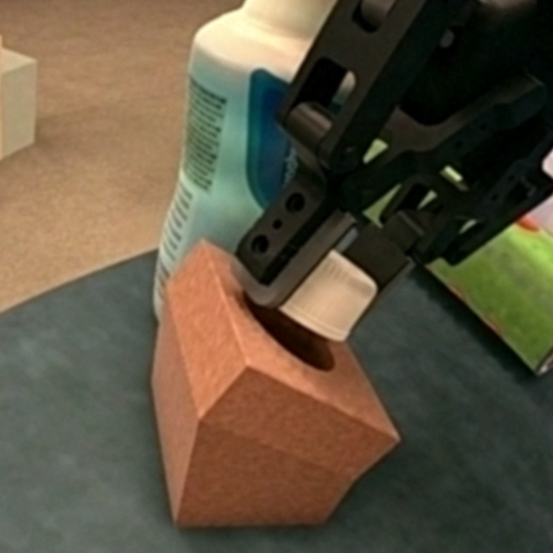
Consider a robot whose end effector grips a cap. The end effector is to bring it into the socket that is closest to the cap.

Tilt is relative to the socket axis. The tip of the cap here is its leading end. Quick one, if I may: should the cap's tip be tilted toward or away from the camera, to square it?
Away

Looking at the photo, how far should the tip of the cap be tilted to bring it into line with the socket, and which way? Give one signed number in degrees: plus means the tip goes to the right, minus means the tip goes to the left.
-8°

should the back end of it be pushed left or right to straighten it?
right

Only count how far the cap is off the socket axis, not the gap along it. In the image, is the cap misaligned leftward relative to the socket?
Yes

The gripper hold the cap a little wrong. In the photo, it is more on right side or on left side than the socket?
Left side

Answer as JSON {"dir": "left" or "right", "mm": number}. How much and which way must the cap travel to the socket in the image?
{"dir": "right", "mm": 3.7}
